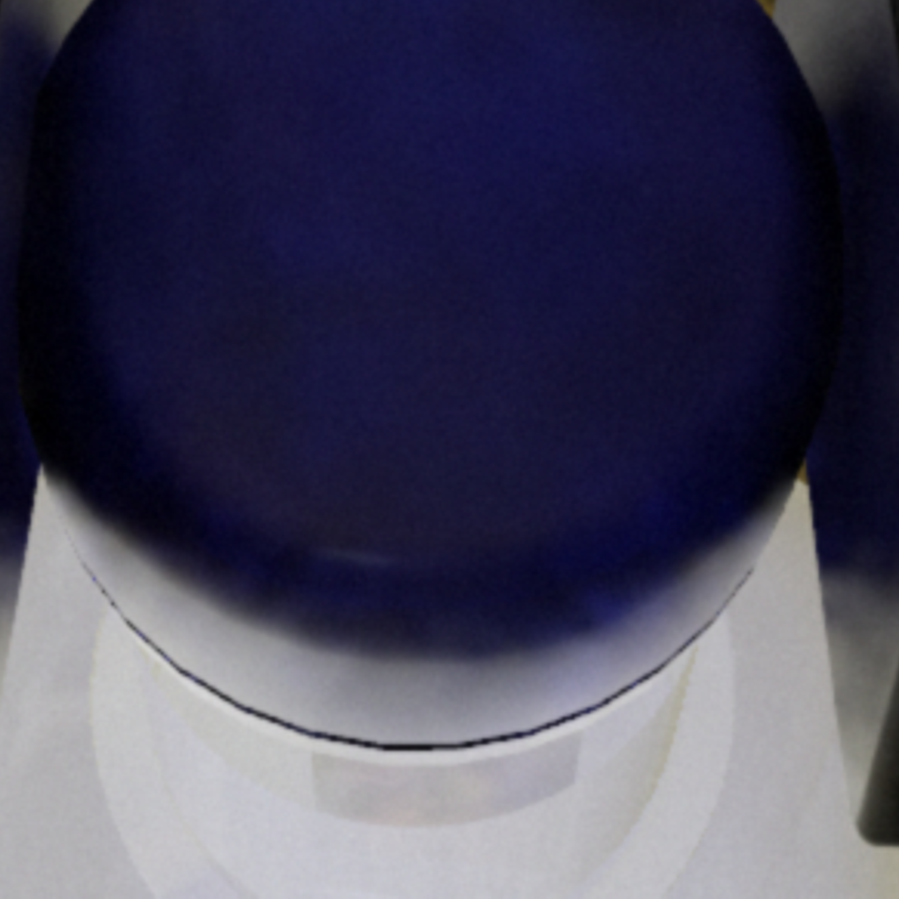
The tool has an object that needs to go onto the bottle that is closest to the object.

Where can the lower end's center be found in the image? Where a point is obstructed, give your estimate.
[420, 375]
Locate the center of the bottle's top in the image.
[416, 516]
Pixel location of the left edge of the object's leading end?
[45, 364]
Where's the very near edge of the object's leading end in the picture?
[409, 768]
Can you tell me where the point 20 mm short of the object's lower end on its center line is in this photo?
[424, 183]
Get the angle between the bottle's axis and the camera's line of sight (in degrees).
23°
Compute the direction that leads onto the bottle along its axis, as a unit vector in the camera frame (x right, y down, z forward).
[-0.02, 0.61, 0.79]
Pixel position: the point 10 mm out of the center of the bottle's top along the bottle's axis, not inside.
[419, 415]
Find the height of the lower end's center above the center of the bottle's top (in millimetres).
8.5 mm
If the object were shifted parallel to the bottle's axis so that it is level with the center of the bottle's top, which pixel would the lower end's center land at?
[418, 463]
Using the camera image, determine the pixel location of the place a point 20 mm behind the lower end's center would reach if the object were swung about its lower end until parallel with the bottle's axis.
[428, 111]
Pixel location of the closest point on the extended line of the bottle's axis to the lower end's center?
[419, 431]
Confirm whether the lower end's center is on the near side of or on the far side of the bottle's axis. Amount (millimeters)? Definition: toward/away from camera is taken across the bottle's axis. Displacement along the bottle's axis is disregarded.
far side, 2.5 mm
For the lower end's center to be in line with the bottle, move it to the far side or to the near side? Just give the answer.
near side
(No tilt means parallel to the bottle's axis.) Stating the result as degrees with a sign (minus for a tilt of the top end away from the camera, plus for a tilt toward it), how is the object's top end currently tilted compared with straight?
+8°
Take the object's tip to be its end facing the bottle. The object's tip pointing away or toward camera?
away
